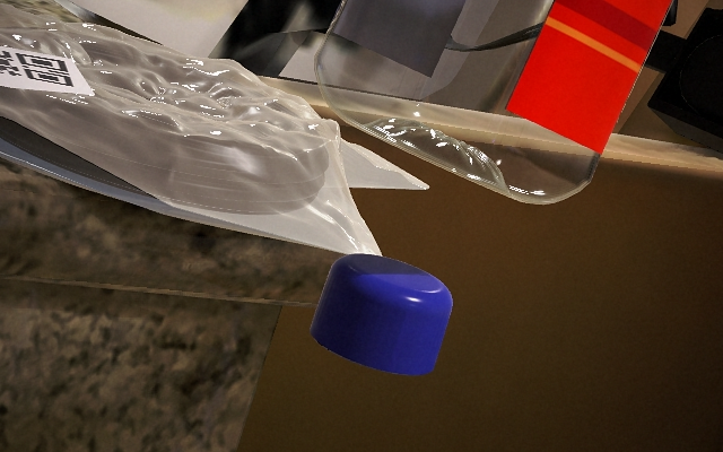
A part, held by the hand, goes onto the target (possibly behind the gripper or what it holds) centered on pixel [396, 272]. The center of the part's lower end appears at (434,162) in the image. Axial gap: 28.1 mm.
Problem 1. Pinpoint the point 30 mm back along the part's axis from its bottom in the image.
(486,46)
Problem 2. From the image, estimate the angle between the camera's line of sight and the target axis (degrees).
75 degrees
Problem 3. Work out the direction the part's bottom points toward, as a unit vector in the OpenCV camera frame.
[-0.41, 0.91, 0.05]
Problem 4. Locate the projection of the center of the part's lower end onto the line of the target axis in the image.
(432,162)
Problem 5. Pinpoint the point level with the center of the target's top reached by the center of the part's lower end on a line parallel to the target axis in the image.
(398,271)
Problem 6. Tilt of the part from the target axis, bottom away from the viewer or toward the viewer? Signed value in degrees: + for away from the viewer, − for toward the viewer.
-11
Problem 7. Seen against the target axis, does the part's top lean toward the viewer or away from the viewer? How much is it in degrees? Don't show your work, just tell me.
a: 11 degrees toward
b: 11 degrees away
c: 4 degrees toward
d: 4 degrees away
b
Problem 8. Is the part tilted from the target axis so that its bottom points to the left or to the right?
Left
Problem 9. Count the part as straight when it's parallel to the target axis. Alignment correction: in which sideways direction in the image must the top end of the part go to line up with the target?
Left
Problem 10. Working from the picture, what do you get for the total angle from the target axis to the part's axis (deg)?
13 degrees
